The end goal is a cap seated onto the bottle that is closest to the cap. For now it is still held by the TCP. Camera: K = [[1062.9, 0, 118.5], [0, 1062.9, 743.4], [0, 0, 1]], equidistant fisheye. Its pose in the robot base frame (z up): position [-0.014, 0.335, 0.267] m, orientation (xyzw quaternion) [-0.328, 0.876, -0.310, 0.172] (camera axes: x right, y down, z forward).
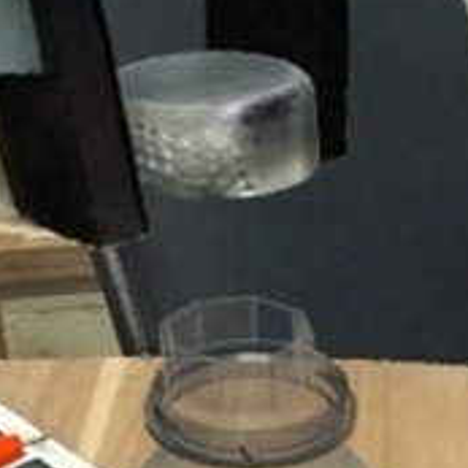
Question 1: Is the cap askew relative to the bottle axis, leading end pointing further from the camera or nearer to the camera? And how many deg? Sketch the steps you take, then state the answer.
Leading end at (214, 158)
10 mm back along its center line: (209, 86)
If it were straight, that would be at (209, 85)
The difference has a component of 1.3 px nearer to the camera
At about 1.82 px/mm, that's 1.3 / 1.82 = 0.7 mm
Its tail end leans asin(0.7 / 10) = 4° that way, so its leading end points further from the camera
=> Further, 4°

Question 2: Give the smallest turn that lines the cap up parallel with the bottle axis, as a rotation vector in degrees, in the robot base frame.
[3, 3, 0]

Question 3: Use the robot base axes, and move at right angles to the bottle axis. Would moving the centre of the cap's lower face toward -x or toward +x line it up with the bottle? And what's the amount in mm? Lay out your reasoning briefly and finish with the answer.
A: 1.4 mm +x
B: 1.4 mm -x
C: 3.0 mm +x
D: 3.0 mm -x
Move to the right ≈ 1.5 mm, along [-0.77, -0.64, 0.00]
Move further from the camera ≈ -2.9 mm, along [0.64, -0.77, 0.00]
x: 1.5 × -0.77 + -2.9 × 0.64 = -3.0 mm
=> D

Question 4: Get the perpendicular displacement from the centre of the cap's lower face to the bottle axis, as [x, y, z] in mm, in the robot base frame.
[-3.0, 1.3, 0.0]

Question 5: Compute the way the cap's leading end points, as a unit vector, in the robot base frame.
[0.05, -0.06, -1.00]

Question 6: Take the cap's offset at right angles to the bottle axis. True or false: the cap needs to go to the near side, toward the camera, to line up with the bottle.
True

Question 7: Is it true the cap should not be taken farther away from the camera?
Yes

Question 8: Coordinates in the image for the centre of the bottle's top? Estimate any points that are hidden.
(234, 328)

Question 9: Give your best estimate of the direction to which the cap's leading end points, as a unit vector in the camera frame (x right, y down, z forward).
[0.10, 0.60, 0.79]

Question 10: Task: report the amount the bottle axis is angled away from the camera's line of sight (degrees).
63°

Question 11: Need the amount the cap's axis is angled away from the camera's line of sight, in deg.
68°

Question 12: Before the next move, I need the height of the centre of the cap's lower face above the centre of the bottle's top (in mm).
23.4 mm

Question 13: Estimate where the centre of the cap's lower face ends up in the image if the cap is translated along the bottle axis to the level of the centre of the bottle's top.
(223, 319)

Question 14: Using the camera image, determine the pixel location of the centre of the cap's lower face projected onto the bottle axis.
(226, 165)

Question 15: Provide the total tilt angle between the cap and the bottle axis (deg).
4°

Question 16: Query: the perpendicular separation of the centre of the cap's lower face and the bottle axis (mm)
3.3 mm
